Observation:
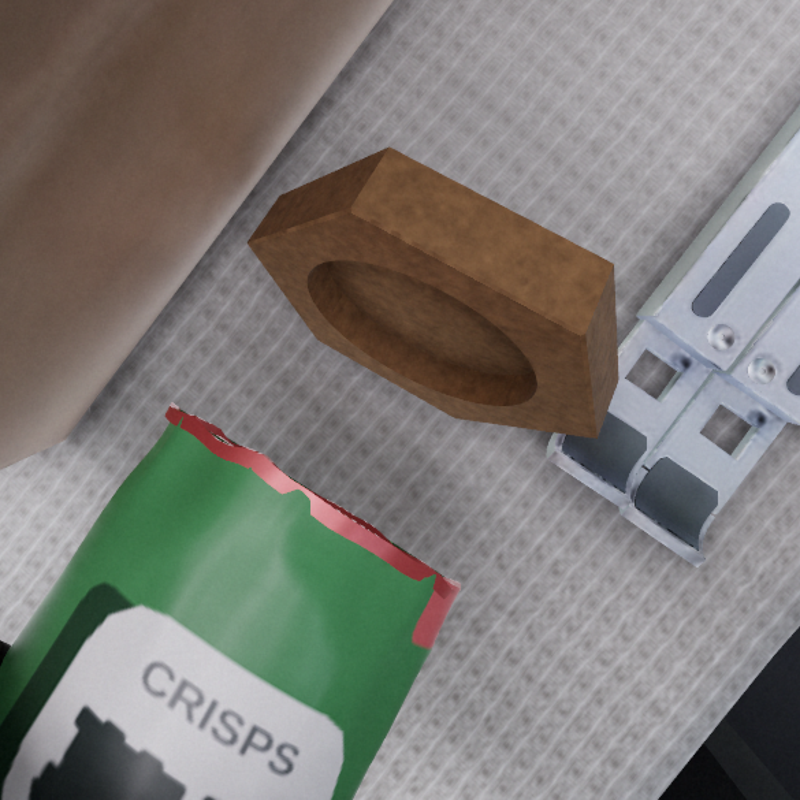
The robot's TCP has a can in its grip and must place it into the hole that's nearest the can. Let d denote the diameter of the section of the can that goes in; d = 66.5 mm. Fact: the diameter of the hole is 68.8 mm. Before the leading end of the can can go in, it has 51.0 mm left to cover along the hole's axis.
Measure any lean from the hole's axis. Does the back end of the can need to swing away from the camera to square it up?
No

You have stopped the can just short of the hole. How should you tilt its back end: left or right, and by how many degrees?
Right, 2°

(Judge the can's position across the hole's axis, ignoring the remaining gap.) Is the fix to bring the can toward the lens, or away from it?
Away from the lens, 32.0 mm.

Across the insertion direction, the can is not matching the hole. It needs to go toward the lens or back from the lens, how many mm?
Back from the lens, 32.0 mm.
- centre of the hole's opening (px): (414, 338)
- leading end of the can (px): (314, 485)
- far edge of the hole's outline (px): (395, 371)
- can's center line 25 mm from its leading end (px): (246, 602)
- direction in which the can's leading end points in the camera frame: [0.52, -0.81, 0.27]
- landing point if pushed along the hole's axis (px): (422, 286)
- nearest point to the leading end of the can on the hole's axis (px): (324, 508)
